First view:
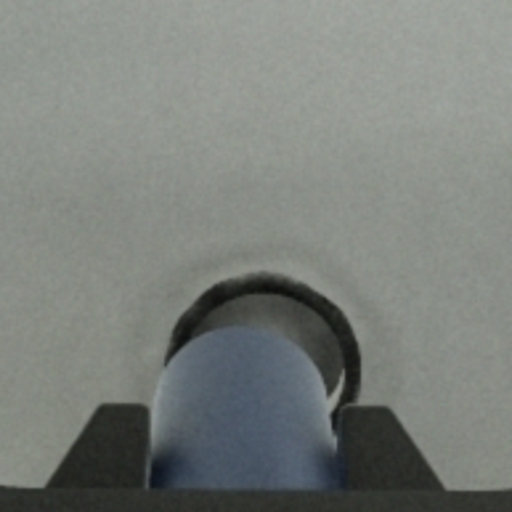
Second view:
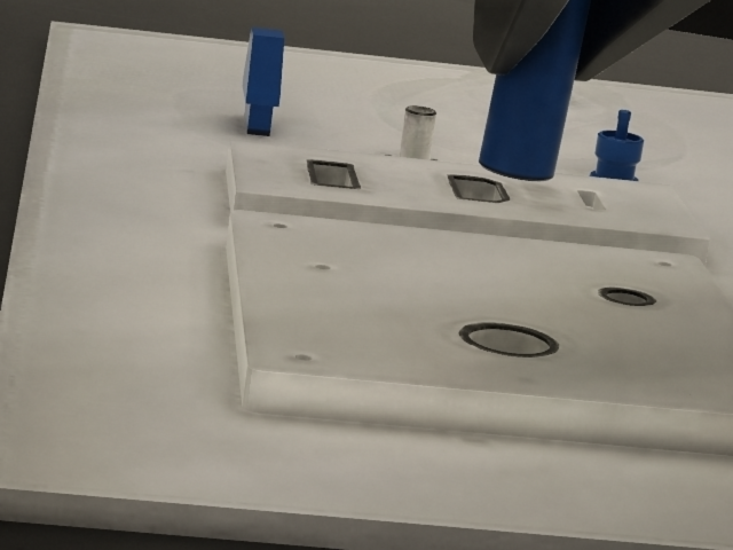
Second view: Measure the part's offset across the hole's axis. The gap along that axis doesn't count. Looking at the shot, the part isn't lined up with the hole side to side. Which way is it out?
Left
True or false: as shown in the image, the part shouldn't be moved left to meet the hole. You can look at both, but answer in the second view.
True
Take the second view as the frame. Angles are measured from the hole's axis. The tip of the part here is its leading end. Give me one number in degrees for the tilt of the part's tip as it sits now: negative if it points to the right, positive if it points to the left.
+3°
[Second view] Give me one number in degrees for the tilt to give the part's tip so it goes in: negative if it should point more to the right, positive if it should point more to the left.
-3°
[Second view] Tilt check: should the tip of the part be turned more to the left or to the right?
right
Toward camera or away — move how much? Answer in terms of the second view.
4.7 mm toward the camera.
